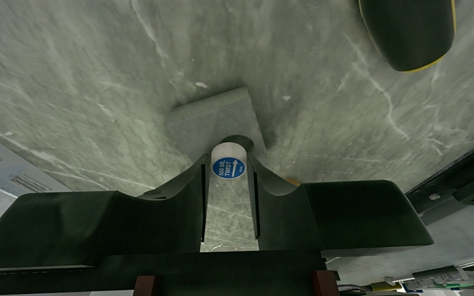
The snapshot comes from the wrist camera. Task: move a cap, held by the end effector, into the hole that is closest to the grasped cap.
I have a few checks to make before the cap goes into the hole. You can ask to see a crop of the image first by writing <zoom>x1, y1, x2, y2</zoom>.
<zoom>180, 100, 290, 210</zoom>
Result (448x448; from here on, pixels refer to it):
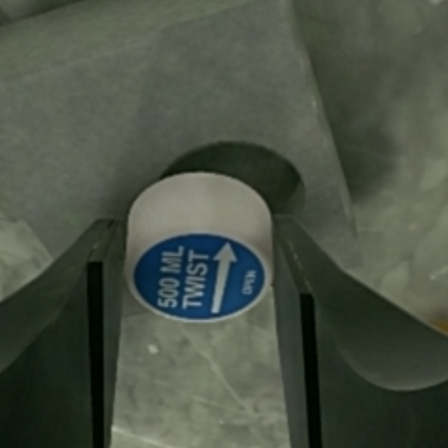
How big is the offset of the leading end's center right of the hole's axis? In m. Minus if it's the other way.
-0.0064
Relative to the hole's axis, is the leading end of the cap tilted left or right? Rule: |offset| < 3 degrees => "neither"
neither
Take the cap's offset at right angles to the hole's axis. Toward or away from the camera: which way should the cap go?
Toward the camera
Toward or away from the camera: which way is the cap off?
Away from the camera
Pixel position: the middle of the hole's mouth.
[230, 199]
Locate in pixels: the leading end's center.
[200, 225]
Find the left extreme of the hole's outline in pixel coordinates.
[155, 199]
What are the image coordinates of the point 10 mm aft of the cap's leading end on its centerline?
[199, 261]
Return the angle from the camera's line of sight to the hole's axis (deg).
43 degrees
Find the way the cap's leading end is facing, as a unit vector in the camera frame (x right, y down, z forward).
[-0.02, -0.68, 0.74]
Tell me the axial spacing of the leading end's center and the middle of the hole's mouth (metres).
0.0026 m
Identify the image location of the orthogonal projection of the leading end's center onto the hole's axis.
[230, 208]
